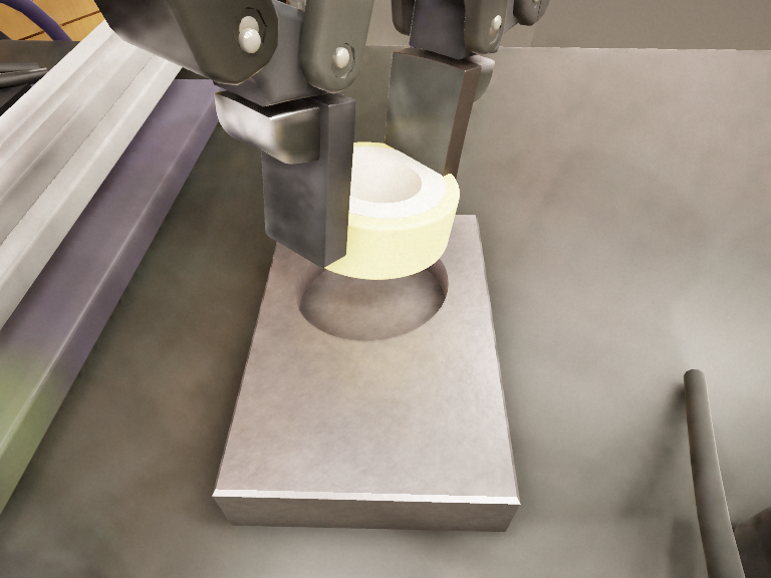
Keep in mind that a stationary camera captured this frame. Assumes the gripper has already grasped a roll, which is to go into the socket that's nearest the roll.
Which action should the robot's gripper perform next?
Tilt the roll's back end 8° left and 3° closer to the camera, pivoting on its bottom. Shift the roll 0.42 cm closer to the camera. Then guide it straight in.
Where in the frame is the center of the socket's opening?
[372, 282]
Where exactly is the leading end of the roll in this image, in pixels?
[371, 231]
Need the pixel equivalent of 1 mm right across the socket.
3.4
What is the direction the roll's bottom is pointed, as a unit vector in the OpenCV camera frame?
[-0.13, 0.71, 0.69]
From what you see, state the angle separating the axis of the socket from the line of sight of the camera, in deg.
43°
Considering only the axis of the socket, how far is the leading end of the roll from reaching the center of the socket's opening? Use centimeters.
1.60 cm
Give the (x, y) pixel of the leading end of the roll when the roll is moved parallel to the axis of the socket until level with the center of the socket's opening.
[372, 272]
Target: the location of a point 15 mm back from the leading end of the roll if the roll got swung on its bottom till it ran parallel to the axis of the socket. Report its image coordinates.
[369, 186]
